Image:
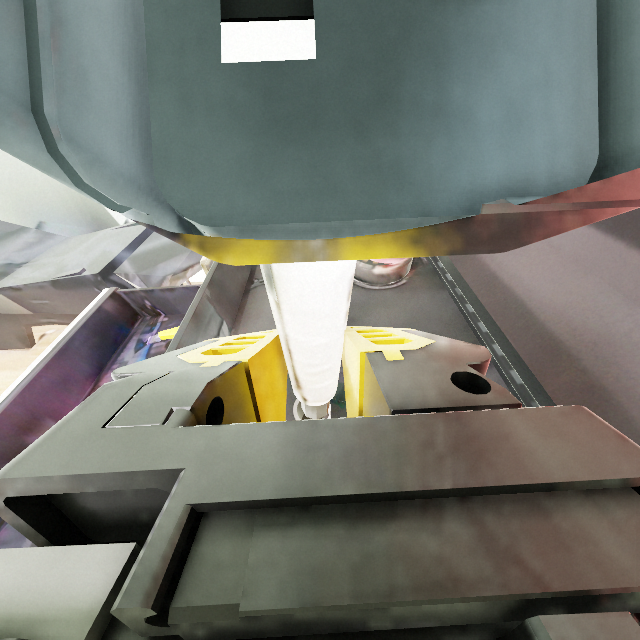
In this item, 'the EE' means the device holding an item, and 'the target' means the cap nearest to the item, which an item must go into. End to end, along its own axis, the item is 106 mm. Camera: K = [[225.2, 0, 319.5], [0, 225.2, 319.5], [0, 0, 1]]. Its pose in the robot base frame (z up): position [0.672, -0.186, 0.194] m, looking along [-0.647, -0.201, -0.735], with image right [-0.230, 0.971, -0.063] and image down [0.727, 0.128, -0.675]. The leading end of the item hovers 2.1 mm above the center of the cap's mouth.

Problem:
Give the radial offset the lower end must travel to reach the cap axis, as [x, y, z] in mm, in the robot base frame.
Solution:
[1.0, -2.4, 0.0]
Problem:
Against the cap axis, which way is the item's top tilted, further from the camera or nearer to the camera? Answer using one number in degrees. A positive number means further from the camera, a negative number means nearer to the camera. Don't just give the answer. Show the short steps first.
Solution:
Lower end at (315, 406)
50 mm back along its center line: (313, 353)
If it were straight, that would be at (307, 363)
The difference has a component of 8.0 px further from the camera
At about 1.83 px/mm, that's 8.0 / 1.83 = 4.4 mm
Its top leans asin(4.4 / 50) = 5° that way, so its lower end points nearer to the camera
So: 5
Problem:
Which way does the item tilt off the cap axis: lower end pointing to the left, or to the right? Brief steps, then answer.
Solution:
Lower end at (315, 406)
50 mm back along its center line: (313, 353)
If it were straight, that would be at (307, 363)
The difference has a component of 8.0 px to the right
At about 2.17 px/mm, that's 8.0 / 2.17 = 3.7 mm
Its top leans asin(3.7 / 50) = 4° that way, so its lower end points to the left
So: left
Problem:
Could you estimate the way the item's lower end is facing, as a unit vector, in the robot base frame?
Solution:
[0.11, -0.03, -0.99]
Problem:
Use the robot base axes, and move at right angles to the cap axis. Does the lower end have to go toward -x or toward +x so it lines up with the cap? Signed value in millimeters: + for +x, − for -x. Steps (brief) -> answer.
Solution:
Move to the right ≈ -2.6 mm, along [-0.44, 0.90, 0.00]
Move further from the camera ≈ 0.2 mm, along [-0.90, -0.44, 0.00]
x: -2.6 × -0.44 + 0.2 × -0.9 = 1.0 mm
So: 1.0
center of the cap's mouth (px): (311, 408)
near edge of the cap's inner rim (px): (315, 423)
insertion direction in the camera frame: [0.06, 0.67, 0.74]
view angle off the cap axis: 22 degrees
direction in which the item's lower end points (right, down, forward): [0.01, 0.75, 0.66]
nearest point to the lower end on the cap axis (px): (311, 406)
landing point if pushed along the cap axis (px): (316, 407)
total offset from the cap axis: 2.6 mm
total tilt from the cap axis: 7 degrees
